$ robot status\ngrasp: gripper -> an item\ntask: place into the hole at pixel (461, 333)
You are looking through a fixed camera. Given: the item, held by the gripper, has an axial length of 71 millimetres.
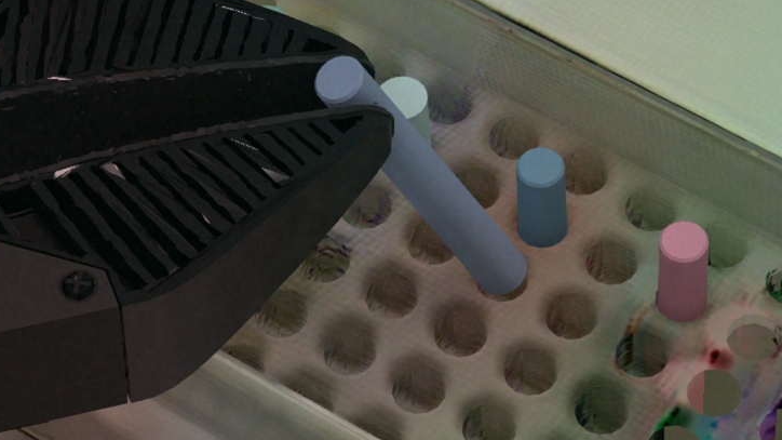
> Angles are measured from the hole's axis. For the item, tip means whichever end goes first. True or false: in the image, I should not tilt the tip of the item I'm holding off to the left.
False
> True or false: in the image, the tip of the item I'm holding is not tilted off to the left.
True
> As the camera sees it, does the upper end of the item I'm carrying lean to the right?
No
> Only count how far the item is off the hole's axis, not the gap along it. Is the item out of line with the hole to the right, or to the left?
right
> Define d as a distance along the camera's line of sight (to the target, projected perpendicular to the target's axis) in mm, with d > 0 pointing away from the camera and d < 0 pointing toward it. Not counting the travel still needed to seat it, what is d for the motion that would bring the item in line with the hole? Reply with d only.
-9.9
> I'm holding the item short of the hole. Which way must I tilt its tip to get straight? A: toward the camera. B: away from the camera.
A
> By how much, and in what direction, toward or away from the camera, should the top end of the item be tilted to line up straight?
5° away from the camera
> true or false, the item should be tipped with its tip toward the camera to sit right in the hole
true
